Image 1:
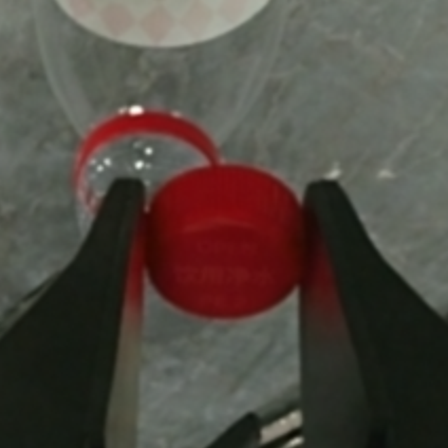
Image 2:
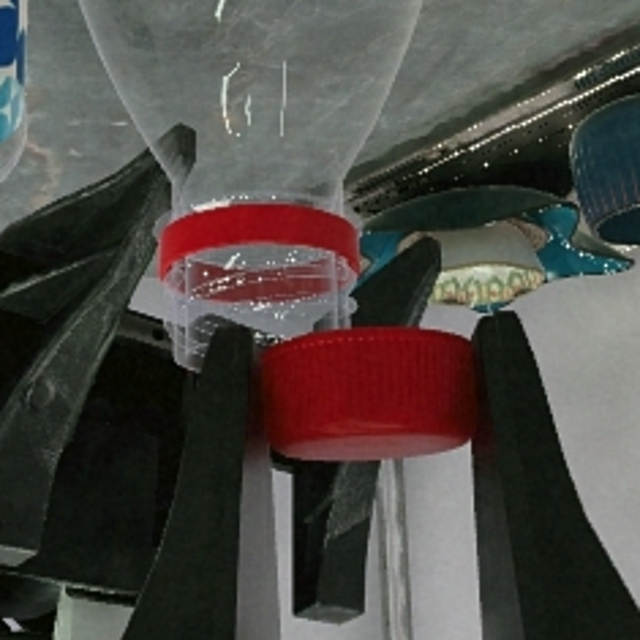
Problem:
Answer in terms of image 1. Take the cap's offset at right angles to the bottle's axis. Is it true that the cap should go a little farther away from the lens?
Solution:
Yes
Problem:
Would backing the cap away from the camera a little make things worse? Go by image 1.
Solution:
No
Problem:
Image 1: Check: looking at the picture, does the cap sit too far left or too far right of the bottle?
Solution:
Too far right
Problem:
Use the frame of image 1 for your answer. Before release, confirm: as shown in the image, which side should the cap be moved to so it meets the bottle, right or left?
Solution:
Left
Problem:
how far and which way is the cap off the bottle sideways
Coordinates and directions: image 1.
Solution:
14.5 mm right
